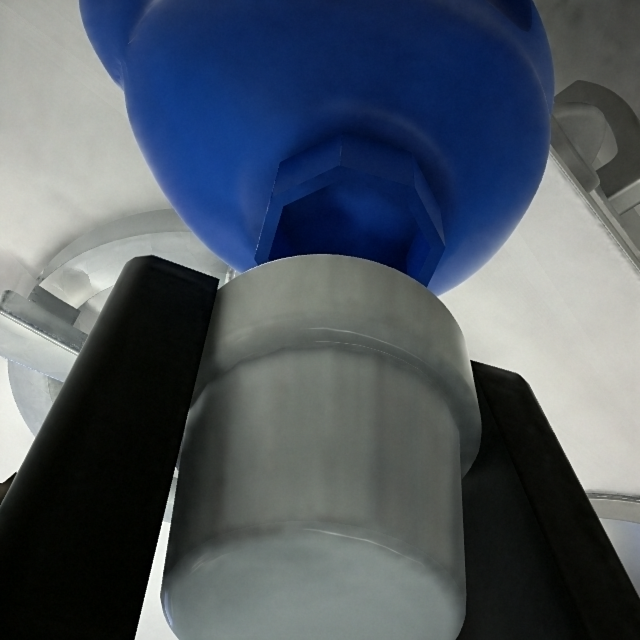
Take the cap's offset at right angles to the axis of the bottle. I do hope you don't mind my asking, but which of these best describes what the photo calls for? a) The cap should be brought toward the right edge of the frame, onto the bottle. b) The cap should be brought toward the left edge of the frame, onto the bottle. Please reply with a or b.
a
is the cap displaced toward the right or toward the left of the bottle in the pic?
toward the left
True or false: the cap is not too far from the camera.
False
